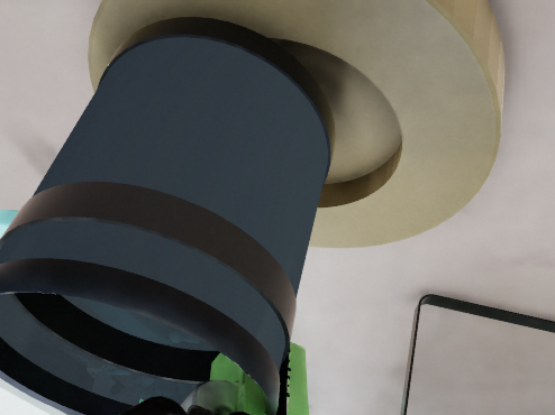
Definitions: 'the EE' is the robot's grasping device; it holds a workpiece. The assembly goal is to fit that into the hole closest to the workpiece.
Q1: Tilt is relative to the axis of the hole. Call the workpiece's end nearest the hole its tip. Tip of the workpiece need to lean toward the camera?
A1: Yes
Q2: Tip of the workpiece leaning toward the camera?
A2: No
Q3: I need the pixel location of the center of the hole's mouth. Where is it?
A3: [285, 136]
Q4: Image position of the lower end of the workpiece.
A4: [220, 125]
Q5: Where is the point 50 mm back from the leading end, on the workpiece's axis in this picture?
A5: [176, 234]
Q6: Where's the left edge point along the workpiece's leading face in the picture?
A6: [105, 82]
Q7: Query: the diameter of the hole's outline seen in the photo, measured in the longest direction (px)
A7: 235 px
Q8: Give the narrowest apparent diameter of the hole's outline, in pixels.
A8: 160 px
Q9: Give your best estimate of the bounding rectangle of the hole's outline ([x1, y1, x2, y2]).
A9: [174, 37, 402, 207]
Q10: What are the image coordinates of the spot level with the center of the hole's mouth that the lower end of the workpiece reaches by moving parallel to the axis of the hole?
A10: [226, 109]
